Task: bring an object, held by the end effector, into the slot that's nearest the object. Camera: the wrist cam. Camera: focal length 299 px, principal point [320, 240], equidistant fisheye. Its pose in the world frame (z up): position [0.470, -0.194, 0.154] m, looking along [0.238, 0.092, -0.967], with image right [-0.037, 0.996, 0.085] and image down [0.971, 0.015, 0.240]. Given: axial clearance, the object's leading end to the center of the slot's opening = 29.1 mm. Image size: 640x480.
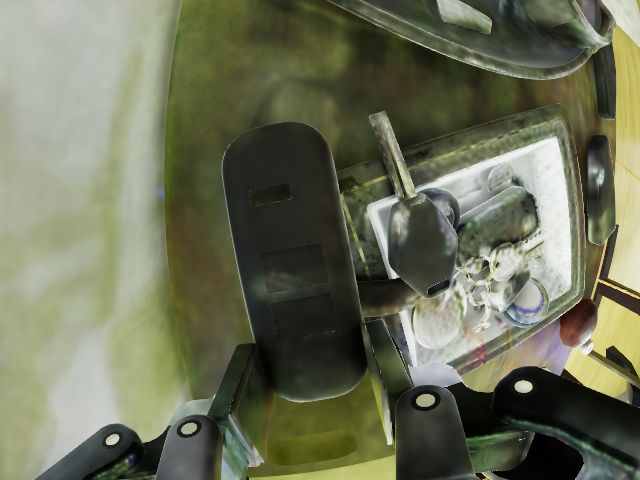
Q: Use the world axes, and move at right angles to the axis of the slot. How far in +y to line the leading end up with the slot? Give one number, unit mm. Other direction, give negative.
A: -9
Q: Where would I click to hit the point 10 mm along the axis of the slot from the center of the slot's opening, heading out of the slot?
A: [306, 434]
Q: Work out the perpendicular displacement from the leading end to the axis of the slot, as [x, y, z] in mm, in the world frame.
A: [2.1, -9.4, 0.9]
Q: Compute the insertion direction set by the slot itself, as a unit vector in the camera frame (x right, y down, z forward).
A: [0.18, 0.95, 0.25]
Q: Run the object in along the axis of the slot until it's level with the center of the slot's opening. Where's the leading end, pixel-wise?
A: [334, 442]
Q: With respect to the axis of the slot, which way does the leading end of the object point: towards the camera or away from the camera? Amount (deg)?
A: towards, 14°
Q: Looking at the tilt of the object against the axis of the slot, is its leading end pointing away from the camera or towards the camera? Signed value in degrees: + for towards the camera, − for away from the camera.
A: 14
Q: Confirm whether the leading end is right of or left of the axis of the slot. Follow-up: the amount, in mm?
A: right, 10 mm
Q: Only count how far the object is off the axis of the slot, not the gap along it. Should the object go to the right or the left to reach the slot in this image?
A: The left
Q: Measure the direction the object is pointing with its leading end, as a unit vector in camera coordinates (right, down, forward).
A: [0.19, 0.98, 0.01]
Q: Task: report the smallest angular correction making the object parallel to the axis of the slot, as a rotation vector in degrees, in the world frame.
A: [-3, 13, 0]
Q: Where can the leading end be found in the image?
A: [322, 396]
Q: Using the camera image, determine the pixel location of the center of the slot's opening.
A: [311, 448]
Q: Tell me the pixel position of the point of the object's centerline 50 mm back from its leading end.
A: [293, 257]
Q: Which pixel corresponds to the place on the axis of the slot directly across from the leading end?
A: [295, 402]
